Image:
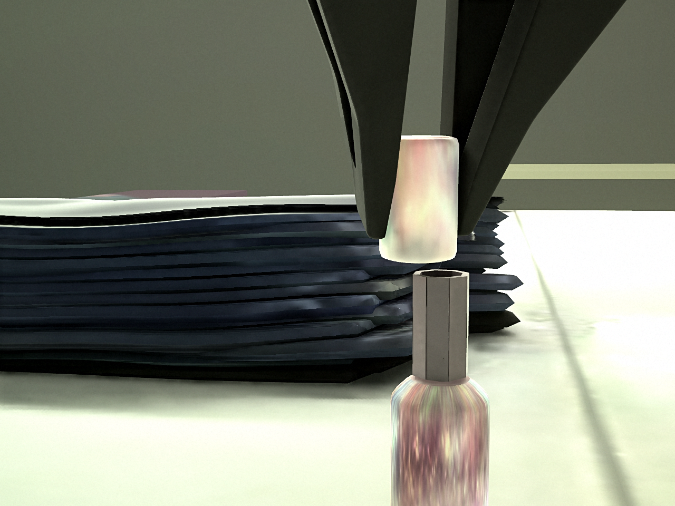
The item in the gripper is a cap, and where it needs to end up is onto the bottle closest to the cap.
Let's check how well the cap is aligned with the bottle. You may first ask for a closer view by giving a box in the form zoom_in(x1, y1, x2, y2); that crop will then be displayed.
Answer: zoom_in(340, 110, 570, 340)
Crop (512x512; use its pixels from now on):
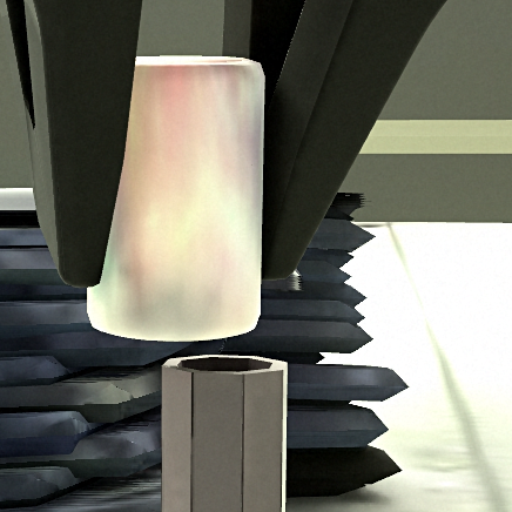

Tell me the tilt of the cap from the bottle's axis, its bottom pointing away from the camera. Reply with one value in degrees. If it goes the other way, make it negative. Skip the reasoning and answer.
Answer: 3

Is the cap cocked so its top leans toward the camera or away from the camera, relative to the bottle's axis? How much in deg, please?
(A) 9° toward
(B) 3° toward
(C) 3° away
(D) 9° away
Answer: B

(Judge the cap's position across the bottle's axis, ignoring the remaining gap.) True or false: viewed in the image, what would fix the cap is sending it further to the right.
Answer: True

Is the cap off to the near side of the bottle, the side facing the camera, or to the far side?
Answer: near

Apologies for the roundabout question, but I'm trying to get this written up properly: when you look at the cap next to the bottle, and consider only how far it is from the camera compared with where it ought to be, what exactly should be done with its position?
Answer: Move it farther from the camera
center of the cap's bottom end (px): [173, 326]
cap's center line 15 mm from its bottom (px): [174, 174]
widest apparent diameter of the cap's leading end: 172 px
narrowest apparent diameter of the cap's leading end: 33 px
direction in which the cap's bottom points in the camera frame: [0.01, 0.98, 0.19]
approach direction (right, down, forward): [0.01, 0.99, 0.13]
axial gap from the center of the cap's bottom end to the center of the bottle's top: 4.1 mm
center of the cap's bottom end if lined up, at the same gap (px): [225, 323]
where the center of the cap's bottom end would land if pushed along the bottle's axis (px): [173, 368]
